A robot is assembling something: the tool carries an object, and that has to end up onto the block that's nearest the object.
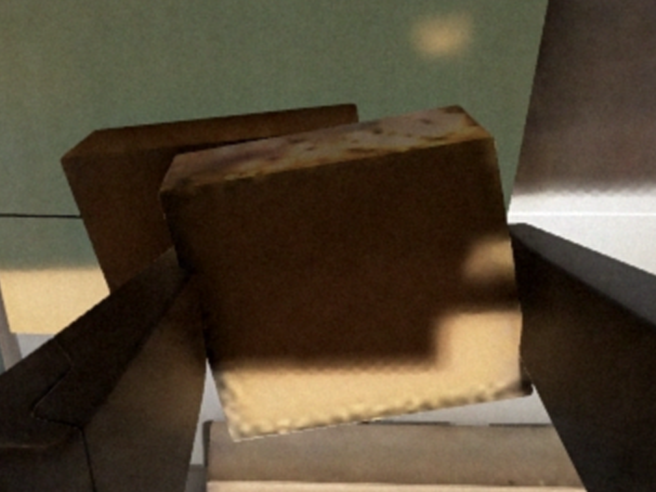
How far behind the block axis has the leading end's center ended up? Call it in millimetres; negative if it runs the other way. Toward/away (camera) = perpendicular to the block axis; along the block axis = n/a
-3
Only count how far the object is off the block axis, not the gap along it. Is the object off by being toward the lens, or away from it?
Toward the lens, 3 mm.
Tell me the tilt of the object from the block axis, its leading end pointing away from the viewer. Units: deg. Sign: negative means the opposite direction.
1
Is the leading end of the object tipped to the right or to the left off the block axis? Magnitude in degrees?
0°
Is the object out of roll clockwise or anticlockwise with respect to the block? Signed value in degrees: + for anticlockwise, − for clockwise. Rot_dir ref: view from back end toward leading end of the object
0
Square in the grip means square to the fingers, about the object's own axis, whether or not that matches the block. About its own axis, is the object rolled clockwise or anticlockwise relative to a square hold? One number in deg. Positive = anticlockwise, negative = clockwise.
8
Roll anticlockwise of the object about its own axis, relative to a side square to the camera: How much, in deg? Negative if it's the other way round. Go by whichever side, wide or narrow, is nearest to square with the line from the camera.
2
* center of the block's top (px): [232, 257]
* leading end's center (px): [342, 250]
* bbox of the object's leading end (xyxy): [170, 97, 500, 376]
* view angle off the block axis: 37°
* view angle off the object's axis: 35°
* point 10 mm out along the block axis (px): [228, 295]
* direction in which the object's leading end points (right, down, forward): [0.02, -0.44, 0.90]
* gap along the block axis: 3 mm
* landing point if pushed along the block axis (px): [340, 239]
